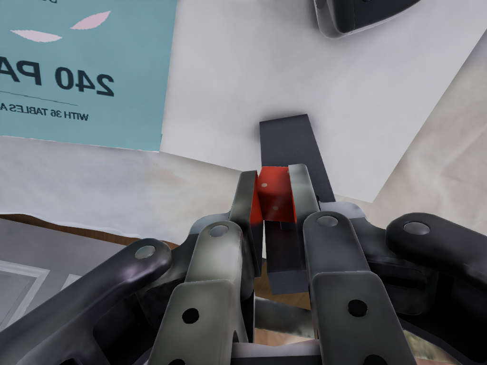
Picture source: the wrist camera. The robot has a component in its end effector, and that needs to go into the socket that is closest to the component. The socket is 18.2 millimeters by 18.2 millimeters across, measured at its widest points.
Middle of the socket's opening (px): (300, 211)
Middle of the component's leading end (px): (281, 208)
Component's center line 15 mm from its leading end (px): (277, 180)
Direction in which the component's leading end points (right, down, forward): [0.17, 0.76, 0.63]
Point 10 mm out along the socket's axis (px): (298, 194)
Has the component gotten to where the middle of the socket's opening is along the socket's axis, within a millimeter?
No
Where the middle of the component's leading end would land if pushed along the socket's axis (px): (282, 215)
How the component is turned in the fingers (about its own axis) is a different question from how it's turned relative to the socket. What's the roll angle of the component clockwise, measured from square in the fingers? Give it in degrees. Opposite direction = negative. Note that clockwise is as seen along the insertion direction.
+14
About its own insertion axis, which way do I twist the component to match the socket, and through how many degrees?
Counterclockwise, through 15 degrees.
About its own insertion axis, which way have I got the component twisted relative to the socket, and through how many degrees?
Clockwise, through 15 degrees.
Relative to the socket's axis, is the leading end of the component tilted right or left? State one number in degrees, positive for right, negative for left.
-1
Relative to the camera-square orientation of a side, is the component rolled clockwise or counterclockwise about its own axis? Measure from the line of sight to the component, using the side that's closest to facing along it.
Clockwise
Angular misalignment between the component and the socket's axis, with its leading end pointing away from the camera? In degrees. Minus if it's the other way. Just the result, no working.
+1
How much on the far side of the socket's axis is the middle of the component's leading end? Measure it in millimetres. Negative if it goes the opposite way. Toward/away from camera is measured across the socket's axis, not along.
-0.7
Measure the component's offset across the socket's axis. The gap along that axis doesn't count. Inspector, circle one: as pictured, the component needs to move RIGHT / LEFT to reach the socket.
Right
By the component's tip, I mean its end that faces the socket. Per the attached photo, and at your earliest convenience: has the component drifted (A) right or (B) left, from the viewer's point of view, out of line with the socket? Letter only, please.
B
